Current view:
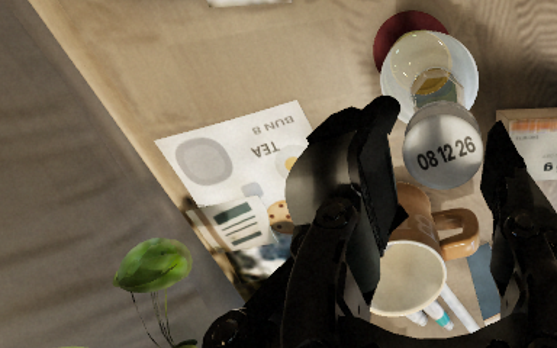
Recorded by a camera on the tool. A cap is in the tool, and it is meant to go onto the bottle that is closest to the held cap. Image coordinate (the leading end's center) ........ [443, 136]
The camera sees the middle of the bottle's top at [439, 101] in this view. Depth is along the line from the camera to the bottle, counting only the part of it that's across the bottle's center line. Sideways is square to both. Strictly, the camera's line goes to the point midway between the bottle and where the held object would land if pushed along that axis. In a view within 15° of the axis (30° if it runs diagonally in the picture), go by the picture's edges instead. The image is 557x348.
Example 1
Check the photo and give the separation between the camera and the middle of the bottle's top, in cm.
14.5 cm
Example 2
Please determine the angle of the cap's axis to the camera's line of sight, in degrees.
18
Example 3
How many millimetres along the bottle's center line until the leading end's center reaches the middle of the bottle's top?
Hard to tell from nearly end-on: probably 10 to 26 mm. A side view would settle it.
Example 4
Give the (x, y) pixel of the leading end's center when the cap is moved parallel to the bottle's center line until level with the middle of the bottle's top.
[438, 125]
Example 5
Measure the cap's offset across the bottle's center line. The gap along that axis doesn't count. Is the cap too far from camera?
Yes
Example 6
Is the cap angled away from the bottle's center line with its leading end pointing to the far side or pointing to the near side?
far side
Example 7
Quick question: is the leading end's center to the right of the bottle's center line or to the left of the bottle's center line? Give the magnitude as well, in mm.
5 mm left
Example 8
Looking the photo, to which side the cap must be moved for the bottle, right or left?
Right
